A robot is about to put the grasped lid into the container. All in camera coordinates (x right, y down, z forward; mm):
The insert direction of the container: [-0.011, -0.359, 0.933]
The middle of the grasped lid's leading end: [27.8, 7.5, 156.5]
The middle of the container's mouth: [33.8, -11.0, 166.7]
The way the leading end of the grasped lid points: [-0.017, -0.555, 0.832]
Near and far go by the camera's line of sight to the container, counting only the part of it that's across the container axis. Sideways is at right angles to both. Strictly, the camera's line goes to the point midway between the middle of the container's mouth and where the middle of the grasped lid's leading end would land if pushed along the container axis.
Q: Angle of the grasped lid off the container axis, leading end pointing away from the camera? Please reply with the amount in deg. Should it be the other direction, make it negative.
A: -11
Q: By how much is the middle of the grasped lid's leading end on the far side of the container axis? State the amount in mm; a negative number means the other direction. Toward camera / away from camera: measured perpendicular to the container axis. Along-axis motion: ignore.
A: 8.7
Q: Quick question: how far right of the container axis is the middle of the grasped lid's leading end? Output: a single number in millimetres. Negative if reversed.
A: -12.2
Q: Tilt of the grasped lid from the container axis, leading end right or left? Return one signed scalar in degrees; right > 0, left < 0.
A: 6
